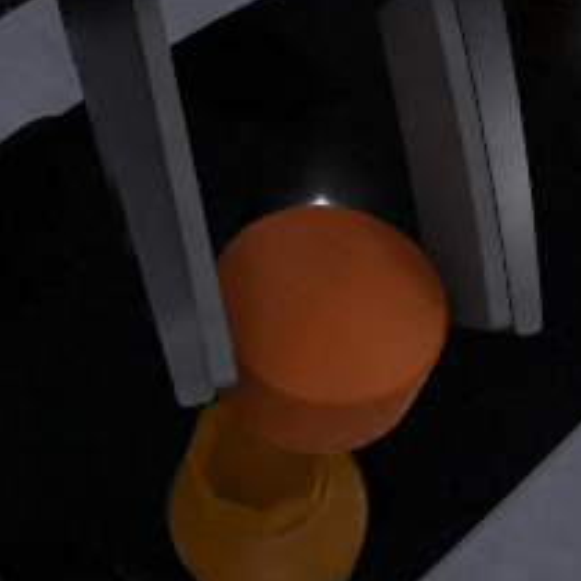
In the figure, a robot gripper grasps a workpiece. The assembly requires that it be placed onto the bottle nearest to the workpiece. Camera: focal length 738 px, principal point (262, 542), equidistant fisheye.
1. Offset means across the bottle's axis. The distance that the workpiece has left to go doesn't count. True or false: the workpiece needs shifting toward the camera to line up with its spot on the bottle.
True

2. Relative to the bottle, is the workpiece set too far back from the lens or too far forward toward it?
Too far back from the lens, 3.9 mm.

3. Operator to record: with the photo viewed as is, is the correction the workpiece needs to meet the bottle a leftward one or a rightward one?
Leftward

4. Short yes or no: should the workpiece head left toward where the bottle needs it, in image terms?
Yes

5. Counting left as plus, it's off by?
-10.8 mm

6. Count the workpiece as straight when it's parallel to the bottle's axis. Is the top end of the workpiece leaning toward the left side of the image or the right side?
Right side

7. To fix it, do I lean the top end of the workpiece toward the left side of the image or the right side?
Left side
